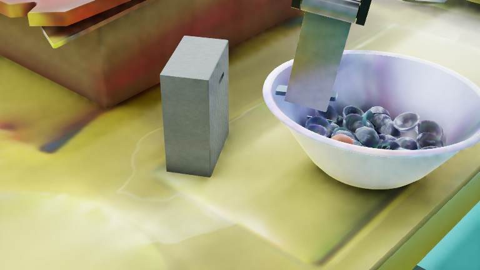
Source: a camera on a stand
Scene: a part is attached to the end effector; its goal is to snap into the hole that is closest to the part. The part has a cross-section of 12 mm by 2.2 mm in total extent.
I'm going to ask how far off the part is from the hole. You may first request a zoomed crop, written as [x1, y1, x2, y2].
[200, 0, 390, 190]
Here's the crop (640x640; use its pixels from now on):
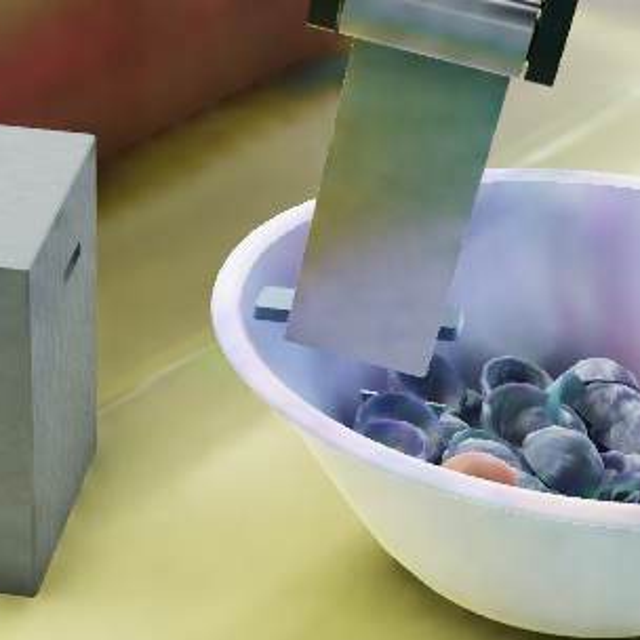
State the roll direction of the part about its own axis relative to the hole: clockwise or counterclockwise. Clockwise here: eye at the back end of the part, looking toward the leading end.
Clockwise
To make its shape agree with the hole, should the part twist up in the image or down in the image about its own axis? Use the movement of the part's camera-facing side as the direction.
Down
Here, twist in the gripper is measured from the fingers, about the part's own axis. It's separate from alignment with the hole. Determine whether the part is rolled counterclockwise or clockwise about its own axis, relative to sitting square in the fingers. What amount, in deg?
Clockwise, 10°
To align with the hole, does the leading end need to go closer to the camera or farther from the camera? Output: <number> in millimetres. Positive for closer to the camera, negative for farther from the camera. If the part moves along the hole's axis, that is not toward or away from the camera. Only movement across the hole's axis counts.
1.5
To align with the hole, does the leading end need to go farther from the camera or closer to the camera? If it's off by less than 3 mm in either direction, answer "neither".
neither
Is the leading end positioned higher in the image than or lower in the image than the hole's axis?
Lower
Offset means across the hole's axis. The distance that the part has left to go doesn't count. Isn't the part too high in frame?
No
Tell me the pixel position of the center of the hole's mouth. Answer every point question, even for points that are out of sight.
(72, 264)
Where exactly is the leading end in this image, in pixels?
(256, 301)
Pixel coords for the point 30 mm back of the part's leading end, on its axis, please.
(435, 321)
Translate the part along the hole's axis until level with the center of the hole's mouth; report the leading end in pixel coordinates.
(72, 280)
